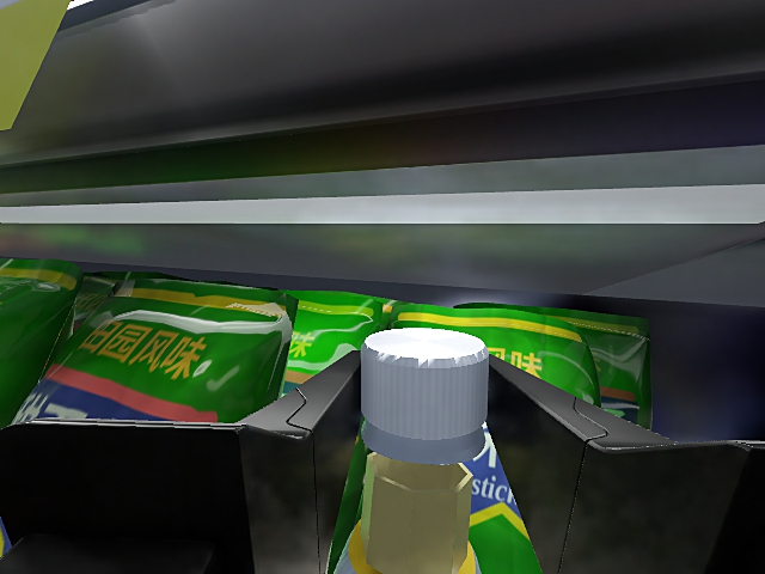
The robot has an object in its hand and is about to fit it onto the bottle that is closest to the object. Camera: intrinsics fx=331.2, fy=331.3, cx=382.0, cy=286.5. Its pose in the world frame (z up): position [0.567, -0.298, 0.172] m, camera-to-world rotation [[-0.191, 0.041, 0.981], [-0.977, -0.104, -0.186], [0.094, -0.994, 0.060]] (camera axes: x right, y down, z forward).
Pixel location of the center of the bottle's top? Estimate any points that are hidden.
(418, 465)

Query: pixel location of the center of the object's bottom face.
(422, 426)

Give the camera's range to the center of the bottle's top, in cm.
11.2 cm

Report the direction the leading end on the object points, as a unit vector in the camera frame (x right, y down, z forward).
[0.00, 1.00, 0.09]

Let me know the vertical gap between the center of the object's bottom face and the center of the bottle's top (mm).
11.0

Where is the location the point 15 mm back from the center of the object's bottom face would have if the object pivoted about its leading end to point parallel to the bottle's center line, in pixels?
(426, 376)

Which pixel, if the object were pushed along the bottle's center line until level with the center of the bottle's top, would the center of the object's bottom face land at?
(419, 464)

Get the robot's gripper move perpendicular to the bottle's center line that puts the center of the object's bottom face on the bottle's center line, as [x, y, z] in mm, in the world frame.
[-0.3, 0.3, 0.0]

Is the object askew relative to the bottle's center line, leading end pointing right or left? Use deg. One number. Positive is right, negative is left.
4

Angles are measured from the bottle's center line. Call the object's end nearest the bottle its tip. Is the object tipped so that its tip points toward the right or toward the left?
Its tip points toward the right.

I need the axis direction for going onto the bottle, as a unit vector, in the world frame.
[0.00, 0.00, -1.00]

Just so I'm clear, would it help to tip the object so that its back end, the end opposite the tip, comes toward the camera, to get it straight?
No

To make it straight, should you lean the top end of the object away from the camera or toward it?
away

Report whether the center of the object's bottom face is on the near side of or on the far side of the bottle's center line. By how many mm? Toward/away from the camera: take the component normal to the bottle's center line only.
0.4 mm to the far side

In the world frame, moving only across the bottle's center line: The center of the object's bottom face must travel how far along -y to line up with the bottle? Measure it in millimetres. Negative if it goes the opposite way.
-0.3
